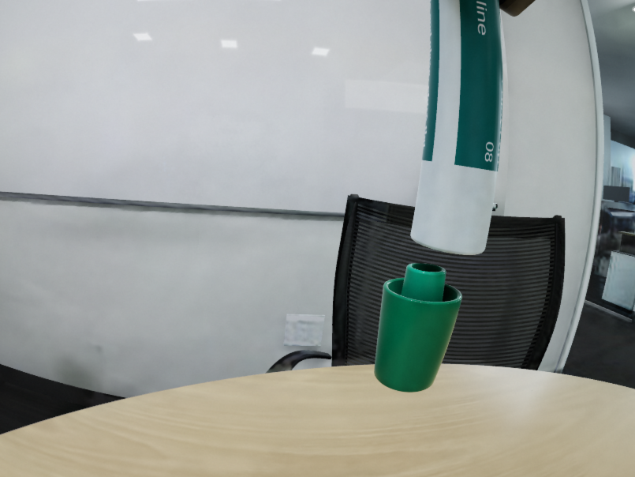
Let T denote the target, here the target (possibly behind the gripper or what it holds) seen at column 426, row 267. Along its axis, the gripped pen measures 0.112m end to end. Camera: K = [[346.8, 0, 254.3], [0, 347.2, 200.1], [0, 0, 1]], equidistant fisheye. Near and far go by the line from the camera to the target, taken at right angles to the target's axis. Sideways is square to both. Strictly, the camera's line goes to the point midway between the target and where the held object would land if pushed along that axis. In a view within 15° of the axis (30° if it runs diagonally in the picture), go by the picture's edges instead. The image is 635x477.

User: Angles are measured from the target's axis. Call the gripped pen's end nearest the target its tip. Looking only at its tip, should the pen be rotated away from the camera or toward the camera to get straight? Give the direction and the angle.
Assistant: Toward the camera, 3.6°
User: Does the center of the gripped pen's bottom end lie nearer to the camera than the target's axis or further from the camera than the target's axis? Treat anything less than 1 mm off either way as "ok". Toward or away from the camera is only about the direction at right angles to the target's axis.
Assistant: further
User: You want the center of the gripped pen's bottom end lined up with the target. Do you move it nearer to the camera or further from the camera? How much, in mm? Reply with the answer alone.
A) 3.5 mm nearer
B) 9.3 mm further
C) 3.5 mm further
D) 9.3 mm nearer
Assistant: A
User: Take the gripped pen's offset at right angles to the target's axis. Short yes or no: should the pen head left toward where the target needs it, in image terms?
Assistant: Yes
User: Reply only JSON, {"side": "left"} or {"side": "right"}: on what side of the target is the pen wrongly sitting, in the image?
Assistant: {"side": "right"}
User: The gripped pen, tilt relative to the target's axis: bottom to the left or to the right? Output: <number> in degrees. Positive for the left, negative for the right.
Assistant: +3.4
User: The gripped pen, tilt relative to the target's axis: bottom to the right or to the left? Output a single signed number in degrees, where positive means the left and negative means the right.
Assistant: +3.4
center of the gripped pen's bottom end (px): (447, 243)
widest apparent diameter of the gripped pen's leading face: 76 px
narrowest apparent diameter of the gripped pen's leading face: 17 px
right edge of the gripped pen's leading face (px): (484, 250)
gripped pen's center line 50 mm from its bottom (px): (465, 27)
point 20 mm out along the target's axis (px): (437, 177)
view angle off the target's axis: 77.0°
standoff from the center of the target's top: 5.3 mm
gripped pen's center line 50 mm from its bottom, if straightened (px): (453, 32)
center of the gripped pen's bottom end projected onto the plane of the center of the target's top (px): (444, 266)
